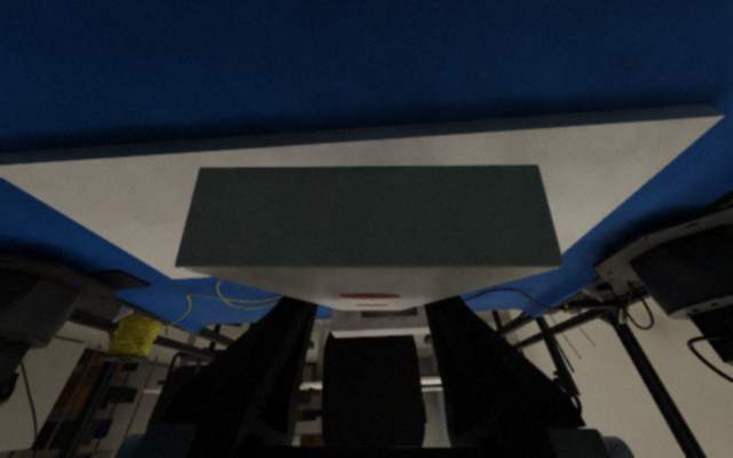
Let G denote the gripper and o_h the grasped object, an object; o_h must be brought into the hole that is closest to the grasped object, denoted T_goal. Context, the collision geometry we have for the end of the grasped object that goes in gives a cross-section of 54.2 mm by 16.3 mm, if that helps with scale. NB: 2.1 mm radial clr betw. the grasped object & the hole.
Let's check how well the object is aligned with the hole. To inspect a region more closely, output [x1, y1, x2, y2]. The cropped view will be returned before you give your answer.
[250, 130, 520, 400]
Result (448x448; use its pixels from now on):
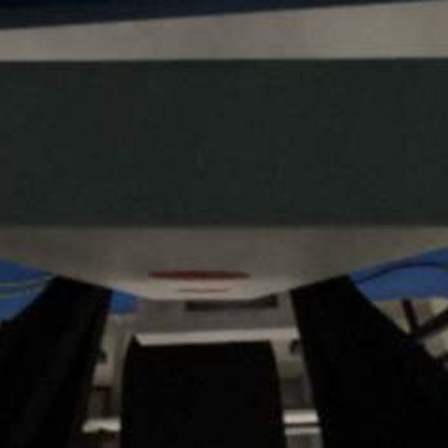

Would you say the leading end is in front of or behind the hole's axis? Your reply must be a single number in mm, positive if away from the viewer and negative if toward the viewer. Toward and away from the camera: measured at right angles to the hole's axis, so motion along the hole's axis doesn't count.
-4.6

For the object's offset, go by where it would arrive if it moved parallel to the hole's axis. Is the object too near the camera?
Yes

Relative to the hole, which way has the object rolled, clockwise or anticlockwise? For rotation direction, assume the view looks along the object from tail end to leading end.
Clockwise

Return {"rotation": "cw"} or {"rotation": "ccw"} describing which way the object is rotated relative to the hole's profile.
{"rotation": "cw"}

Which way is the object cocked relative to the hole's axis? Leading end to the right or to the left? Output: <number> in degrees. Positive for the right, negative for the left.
-2

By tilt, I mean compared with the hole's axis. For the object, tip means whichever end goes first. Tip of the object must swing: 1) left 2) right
2

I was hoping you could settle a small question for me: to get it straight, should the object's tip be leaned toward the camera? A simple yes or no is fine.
Yes

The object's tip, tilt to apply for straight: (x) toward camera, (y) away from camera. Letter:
x

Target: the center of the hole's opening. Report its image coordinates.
(230, 293)

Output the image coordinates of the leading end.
(201, 285)

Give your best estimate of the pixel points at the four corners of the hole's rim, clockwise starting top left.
(183, 279), (274, 275), (278, 307), (184, 311)

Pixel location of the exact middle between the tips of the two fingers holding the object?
(200, 237)

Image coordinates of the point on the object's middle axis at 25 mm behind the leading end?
(201, 282)

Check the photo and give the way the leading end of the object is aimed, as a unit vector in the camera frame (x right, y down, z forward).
[0.02, 0.33, 0.94]

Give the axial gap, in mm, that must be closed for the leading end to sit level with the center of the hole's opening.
Hard to tell from this far: about 14 to 43 mm. A closer look would settle it.

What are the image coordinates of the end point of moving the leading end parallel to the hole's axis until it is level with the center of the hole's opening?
(202, 299)

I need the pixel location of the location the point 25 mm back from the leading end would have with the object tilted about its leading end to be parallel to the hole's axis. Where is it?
(200, 269)
